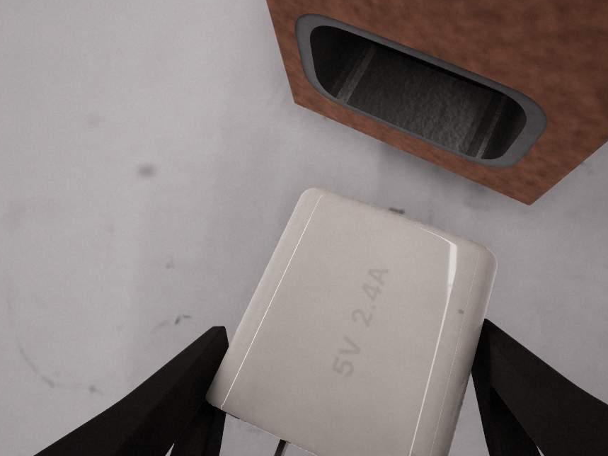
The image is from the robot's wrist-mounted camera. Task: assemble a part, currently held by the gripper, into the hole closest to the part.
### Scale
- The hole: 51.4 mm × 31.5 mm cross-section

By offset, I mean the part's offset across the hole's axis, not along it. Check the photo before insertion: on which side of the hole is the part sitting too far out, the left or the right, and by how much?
The right, 11.5 mm
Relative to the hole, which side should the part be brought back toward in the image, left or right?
Left
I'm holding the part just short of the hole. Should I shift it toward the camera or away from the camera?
I should shift it toward the camera.
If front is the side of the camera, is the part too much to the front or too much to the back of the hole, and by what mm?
Too much to the back, 15.9 mm.
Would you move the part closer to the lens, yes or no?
Yes
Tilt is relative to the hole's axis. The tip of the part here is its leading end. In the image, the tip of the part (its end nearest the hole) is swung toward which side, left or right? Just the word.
left
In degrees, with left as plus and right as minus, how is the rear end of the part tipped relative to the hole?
-5°
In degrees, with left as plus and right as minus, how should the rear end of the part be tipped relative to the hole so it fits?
+5°
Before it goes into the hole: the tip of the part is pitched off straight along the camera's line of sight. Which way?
Away from the lens
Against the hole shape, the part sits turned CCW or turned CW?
CCW
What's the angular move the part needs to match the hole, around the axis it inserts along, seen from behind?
2 degrees clockwise
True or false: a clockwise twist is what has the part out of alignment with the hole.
False
